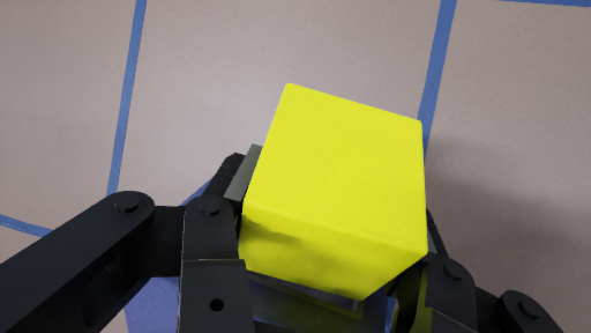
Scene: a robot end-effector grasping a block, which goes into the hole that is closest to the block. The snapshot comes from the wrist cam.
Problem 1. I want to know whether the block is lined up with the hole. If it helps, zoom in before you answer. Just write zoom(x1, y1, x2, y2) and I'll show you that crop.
zoom(130, 30, 430, 330)
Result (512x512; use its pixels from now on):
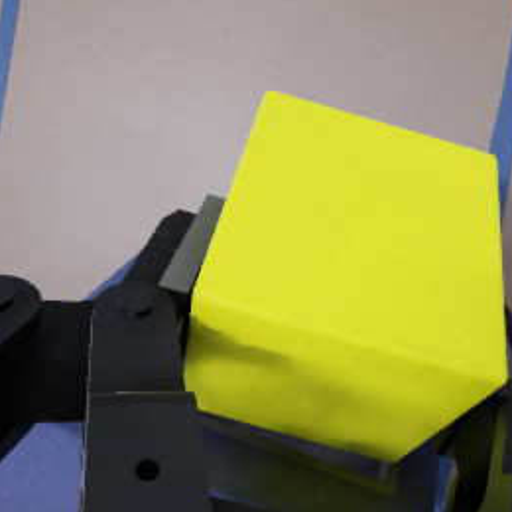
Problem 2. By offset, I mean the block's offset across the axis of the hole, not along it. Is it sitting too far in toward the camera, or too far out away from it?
Too far in toward the camera
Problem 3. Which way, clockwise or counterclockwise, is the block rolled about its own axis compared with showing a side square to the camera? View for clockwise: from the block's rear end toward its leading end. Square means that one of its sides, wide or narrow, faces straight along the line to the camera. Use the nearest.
Counterclockwise
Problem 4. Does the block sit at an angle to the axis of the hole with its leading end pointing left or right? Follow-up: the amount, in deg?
Left, 8°
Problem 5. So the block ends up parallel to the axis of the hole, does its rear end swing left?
Yes
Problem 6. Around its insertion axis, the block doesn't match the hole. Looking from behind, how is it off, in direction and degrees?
Counter-clockwise by 11°
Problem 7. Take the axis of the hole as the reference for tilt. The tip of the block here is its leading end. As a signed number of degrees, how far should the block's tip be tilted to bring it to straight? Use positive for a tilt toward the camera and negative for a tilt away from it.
+23°
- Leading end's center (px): (308, 334)
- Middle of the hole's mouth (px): (300, 360)
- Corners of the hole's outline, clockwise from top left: (244, 278), (415, 329), (385, 483), (154, 398)
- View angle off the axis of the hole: 48°
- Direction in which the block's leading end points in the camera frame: [-0.18, 0.58, 0.79]
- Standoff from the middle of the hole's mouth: 13.2 mm
